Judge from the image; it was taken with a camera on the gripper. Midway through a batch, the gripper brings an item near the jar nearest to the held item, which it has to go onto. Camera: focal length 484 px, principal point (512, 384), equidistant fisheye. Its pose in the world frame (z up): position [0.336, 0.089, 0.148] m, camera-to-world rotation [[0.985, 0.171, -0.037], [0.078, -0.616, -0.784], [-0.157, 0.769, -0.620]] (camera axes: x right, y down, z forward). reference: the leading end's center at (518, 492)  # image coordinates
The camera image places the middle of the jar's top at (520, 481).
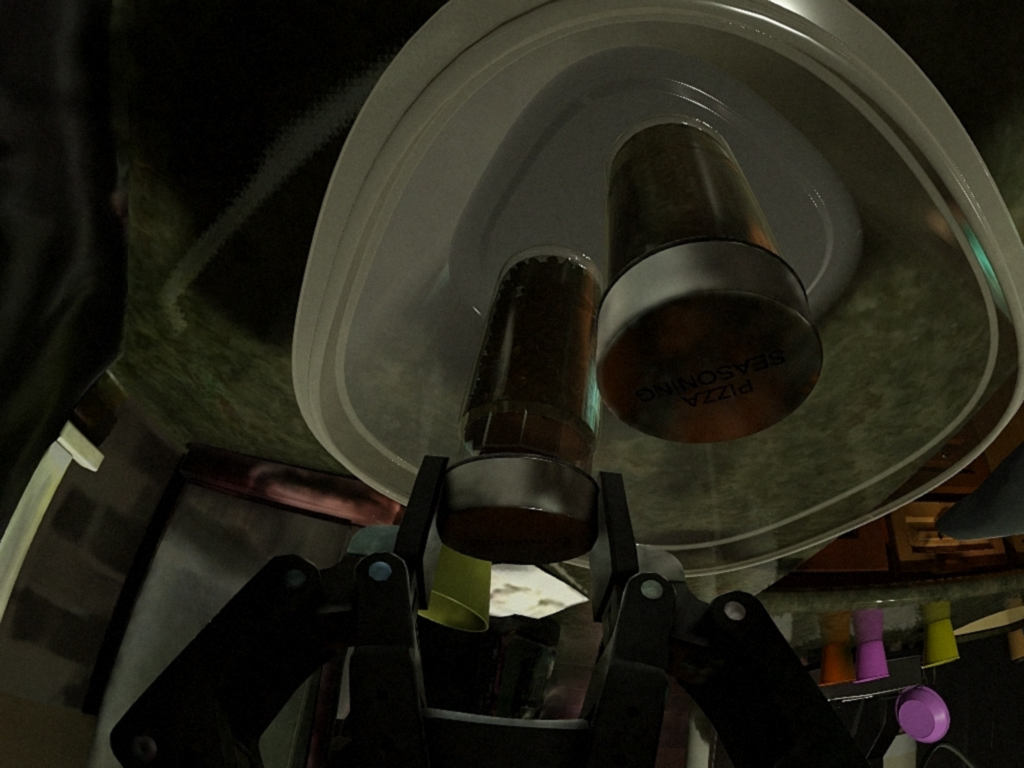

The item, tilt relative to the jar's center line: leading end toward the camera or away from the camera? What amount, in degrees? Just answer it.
1 degree away
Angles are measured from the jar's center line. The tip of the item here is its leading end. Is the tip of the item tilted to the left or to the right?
The tip is tilted to the left.
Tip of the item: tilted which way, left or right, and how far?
5° to the left
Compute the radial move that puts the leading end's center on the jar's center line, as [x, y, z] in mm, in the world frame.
[0.0, 3.3, 0.0]
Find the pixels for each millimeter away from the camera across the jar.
1.7
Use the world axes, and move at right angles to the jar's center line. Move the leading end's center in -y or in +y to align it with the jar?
+y
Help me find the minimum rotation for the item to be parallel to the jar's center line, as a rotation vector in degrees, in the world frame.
[1, -5, 0]
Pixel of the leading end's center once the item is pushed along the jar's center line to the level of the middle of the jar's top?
(519, 486)
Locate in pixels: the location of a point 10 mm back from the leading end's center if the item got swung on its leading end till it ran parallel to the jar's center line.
(513, 525)
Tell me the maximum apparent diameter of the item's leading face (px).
162
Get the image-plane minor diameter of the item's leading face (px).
72
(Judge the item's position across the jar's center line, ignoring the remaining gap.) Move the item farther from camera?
No
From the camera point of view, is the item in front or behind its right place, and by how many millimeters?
Behind, 3 mm
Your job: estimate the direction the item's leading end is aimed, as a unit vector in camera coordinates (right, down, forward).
[0.08, -0.77, 0.63]
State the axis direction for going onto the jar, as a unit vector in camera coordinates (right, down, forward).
[0.16, -0.77, 0.62]
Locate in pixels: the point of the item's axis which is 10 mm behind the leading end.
(515, 525)
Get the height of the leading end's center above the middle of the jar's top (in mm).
2
